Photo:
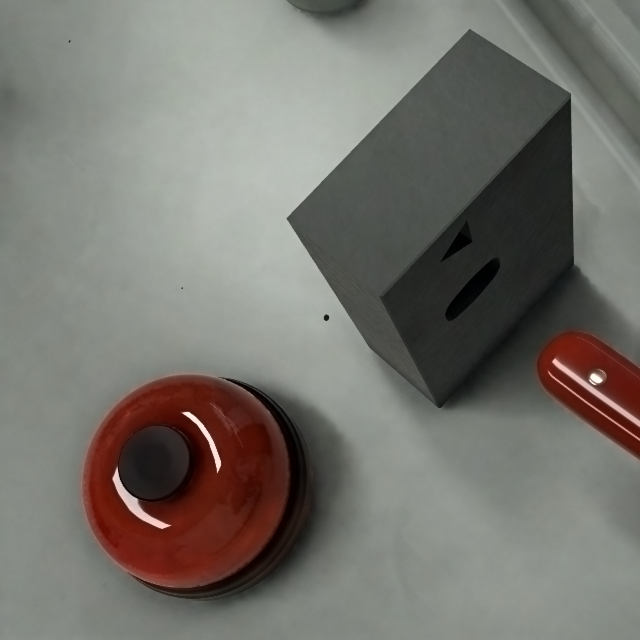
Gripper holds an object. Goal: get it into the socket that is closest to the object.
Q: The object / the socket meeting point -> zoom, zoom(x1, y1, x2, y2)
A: zoom(300, 130, 640, 470)
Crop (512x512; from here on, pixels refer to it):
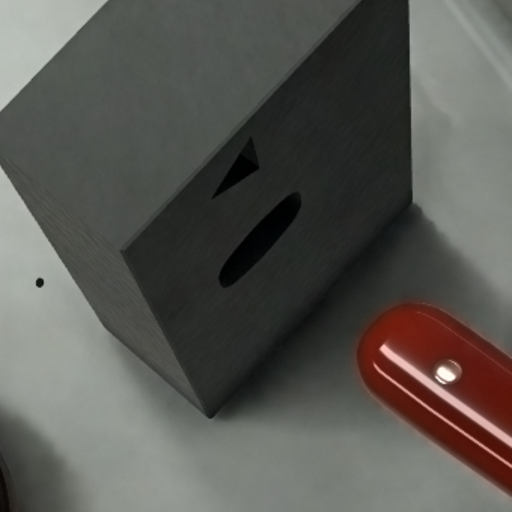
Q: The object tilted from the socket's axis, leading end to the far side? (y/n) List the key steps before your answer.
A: If it were straight, the object would be seen about 77° from end-on
It's seen about 68° from end-on
Its rear end leans 77 - 68 = 9° to the near side, so its leading end points to the far side
Answer: yes
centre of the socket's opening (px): (260, 240)
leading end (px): (371, 327)
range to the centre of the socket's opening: 25.9 cm
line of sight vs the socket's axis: 72°
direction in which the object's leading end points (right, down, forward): [-0.63, -0.54, 0.56]
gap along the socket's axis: 25.1 mm
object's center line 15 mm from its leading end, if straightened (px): (441, 383)
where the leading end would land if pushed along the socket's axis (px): (261, 240)
